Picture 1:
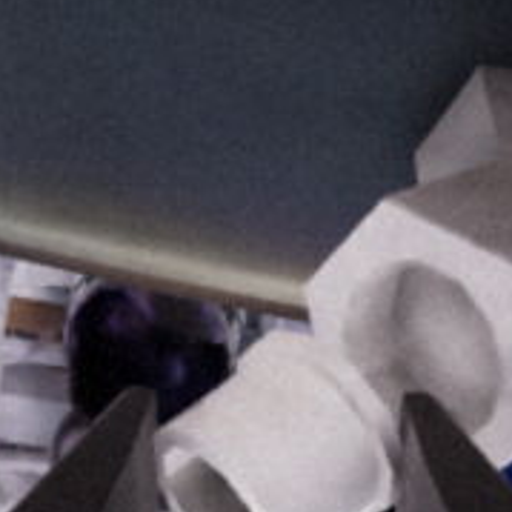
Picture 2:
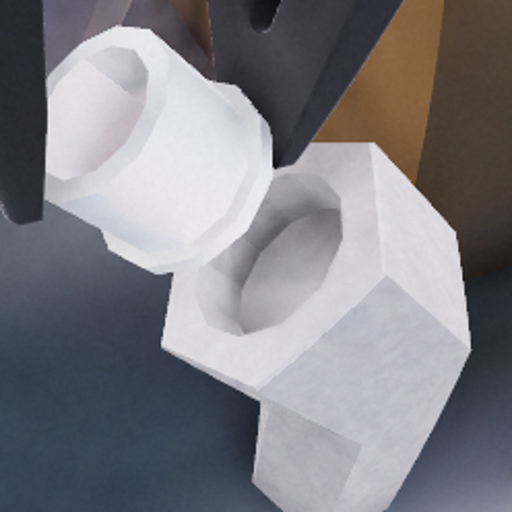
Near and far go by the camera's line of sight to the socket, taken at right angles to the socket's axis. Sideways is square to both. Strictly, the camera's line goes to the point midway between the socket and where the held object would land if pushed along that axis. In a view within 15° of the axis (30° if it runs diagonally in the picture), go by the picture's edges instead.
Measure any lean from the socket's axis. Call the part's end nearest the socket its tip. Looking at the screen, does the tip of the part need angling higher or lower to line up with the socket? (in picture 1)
Lower

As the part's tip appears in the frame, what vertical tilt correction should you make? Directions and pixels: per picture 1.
Tip tilted down

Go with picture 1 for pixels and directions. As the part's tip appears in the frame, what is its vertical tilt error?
Tip tilted up

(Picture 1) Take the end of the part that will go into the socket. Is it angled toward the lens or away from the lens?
Toward the lens

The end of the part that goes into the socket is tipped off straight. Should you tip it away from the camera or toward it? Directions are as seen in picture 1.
away

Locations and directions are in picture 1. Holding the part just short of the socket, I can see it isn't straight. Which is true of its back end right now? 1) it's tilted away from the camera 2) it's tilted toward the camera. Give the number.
1

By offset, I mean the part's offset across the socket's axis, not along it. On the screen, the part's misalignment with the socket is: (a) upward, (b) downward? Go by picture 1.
(b) downward

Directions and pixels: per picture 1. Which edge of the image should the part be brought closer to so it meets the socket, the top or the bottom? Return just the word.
top

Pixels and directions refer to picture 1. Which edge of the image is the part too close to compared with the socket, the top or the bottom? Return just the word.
bottom
